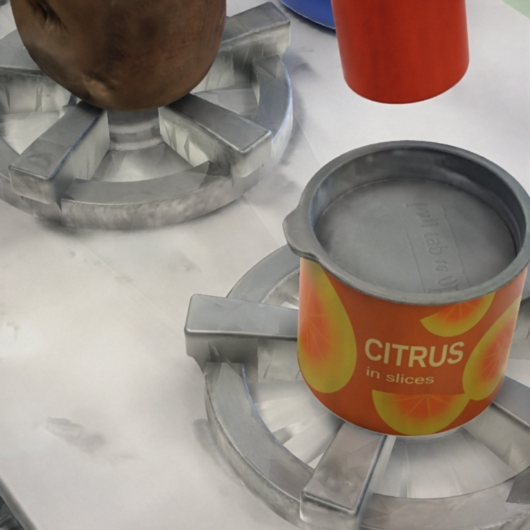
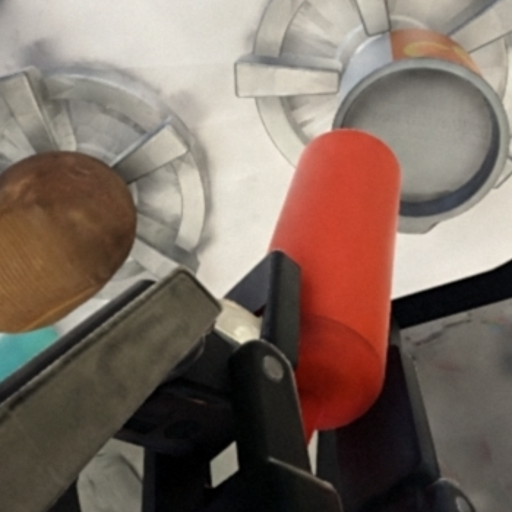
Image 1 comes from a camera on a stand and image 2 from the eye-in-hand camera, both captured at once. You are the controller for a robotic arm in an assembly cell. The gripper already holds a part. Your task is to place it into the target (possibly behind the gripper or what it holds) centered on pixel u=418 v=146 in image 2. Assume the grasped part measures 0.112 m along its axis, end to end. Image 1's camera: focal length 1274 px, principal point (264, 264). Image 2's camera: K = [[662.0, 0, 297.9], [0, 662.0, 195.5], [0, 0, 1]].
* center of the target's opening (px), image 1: (417, 216)
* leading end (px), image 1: (406, 69)
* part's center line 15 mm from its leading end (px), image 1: (400, 22)
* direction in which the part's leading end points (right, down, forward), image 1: [0.17, 0.73, 0.66]
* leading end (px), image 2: (349, 172)
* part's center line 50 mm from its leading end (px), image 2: (327, 272)
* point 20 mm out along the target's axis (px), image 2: (423, 167)
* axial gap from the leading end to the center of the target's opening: 31.1 mm
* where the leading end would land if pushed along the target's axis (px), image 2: (349, 138)
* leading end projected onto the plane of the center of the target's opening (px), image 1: (397, 156)

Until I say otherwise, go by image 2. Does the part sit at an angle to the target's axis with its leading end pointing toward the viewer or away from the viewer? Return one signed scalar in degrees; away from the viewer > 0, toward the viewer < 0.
-8

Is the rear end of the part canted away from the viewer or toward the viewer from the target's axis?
away

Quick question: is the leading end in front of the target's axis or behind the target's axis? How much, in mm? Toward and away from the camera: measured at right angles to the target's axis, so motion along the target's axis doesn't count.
in front, 6.0 mm

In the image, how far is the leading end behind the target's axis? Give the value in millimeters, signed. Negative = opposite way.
-6.0

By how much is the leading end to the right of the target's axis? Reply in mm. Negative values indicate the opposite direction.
-24.8

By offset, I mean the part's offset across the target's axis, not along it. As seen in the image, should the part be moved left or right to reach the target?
Right

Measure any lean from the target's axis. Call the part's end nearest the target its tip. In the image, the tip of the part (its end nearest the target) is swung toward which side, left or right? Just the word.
right

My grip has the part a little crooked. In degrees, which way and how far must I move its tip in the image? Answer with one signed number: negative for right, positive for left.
7°
